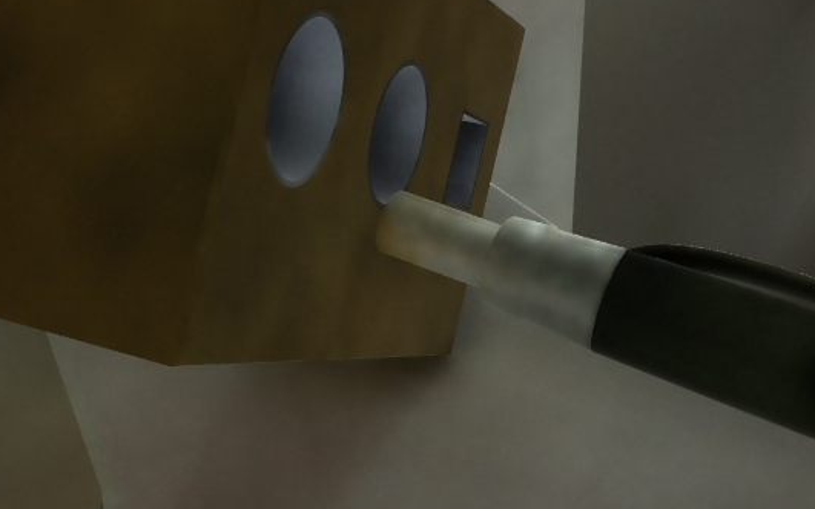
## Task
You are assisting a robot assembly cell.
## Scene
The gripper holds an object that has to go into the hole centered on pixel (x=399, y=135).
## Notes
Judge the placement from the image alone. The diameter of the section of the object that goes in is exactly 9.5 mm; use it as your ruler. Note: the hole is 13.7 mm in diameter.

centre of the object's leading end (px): (388, 220)
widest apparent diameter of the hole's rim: 140 px
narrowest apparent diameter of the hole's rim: 49 px
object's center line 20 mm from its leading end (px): (587, 291)
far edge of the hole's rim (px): (421, 142)
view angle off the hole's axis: 69.5 degrees
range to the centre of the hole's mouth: 14.1 cm
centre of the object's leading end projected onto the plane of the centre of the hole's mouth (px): (366, 215)
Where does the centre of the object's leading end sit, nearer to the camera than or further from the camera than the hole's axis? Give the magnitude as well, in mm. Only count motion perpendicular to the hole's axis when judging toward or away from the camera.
4.0 mm nearer
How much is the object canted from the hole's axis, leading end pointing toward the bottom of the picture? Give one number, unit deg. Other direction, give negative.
-6.6
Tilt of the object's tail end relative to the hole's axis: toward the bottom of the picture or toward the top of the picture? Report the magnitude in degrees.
6.6 degrees down
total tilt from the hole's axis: 6.7 degrees
